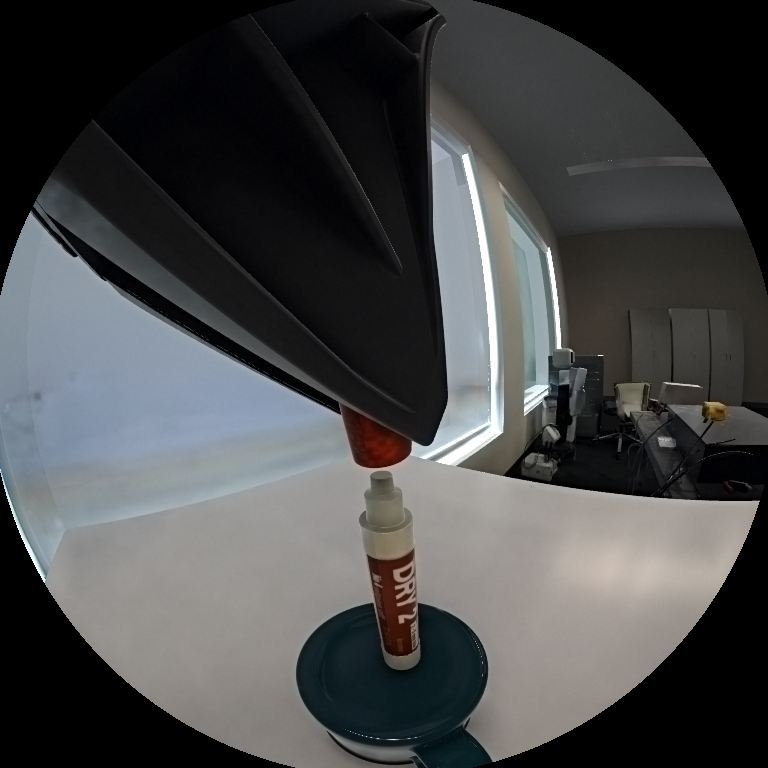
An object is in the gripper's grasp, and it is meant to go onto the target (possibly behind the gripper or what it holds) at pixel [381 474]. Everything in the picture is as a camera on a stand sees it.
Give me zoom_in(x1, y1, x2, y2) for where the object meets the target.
zoom_in(330, 410, 480, 560)
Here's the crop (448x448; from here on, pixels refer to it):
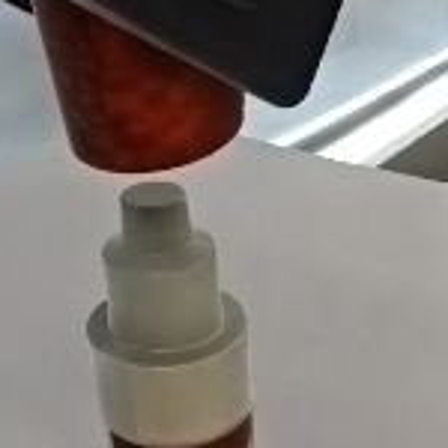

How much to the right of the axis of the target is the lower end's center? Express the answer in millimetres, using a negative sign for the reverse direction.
0.8

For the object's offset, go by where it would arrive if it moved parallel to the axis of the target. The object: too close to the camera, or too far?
Too close

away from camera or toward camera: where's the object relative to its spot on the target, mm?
toward camera, 11.5 mm

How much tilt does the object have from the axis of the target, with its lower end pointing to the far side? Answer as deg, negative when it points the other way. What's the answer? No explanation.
6

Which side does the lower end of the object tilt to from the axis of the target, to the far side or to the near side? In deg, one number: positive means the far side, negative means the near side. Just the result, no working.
6

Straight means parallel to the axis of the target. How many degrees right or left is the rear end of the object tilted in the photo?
6° left.

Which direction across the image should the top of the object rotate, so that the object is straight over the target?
Right
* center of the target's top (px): (153, 193)
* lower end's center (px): (157, 129)
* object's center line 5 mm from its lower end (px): (147, 74)
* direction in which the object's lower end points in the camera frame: [0.16, 0.97, 0.20]
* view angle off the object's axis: 64°
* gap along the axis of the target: 11.0 mm
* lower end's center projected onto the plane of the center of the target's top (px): (165, 246)
